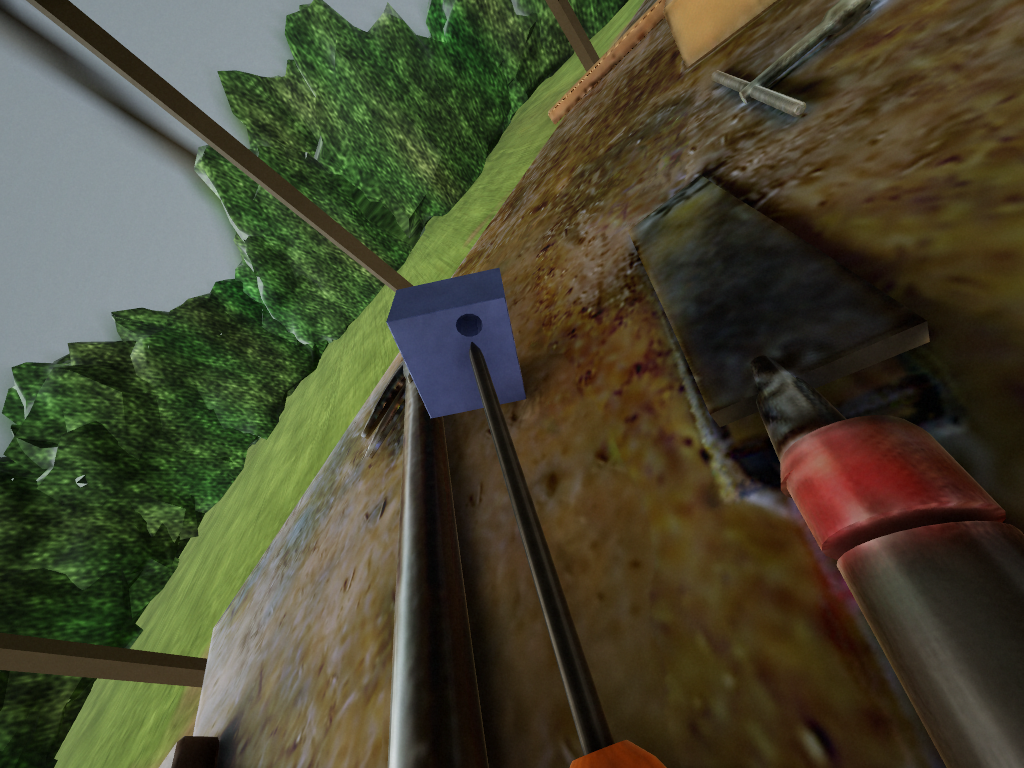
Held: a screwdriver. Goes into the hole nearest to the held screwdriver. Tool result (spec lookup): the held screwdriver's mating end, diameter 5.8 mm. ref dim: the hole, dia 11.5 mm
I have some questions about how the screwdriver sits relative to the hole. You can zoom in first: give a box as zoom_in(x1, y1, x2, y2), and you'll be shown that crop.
zoom_in(440, 290, 540, 390)
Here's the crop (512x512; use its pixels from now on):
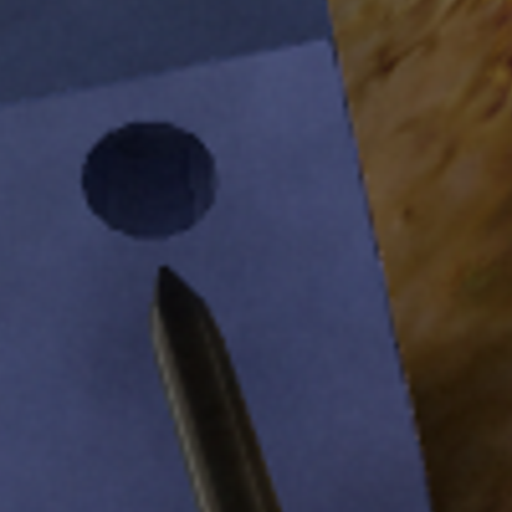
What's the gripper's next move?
Tilt the screwdriver's back end 9° to the left, pivoting on its leading end. Shift the screwdriver 2.9 mm toward the viewer. Then slide it straight in.
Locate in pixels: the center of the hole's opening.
[150, 181]
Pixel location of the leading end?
[163, 269]
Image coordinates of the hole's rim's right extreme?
[219, 180]
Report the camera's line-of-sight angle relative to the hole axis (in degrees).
30°
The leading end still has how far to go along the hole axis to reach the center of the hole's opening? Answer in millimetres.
9.2 mm
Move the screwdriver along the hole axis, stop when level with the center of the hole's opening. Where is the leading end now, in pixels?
[161, 211]
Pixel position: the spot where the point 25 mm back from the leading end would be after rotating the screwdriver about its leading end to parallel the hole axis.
[170, 459]
